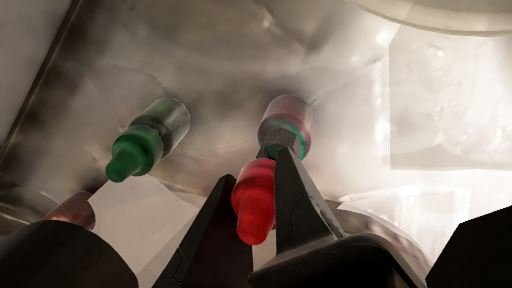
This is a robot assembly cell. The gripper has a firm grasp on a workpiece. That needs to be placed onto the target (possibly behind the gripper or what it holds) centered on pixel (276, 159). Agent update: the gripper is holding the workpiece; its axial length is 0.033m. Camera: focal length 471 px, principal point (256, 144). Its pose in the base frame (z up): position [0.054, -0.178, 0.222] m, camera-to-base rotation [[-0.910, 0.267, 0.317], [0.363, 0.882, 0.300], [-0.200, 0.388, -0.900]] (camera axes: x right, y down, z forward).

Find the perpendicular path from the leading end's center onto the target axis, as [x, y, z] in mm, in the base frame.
[-1.3, -1.5, 0.0]
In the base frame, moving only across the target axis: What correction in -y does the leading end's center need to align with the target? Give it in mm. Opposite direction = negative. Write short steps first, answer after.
Move right ≈ 0.0 mm, along [-0.77, 0.64, 0.00]
Move away from the camera ≈ -2.0 mm, along [0.64, 0.77, 0.00]
y: 0.0 × 0.64 + -2.0 × 0.77 = -1.5 mm
Answer: 1.5
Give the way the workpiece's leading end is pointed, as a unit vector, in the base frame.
[-0.01, 0.00, -1.00]
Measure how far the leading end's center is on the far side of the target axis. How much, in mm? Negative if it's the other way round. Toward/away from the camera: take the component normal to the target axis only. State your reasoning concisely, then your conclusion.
Leading end at (267, 183), target at (276, 159)
Gap along the axis ≈ 17.3 mm
Pushed straight on, it lands at (275, 163)
Its miss has a component of 4.4 px away from the camera
Scale that way ≈ 2.24 px/mm
Offset = 4.4 / 2.24 = 2.0 mm
Answer: 2.0
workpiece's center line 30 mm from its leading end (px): (249, 228)
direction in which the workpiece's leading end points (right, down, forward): [0.21, -0.39, 0.90]
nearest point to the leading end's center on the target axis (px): (269, 179)
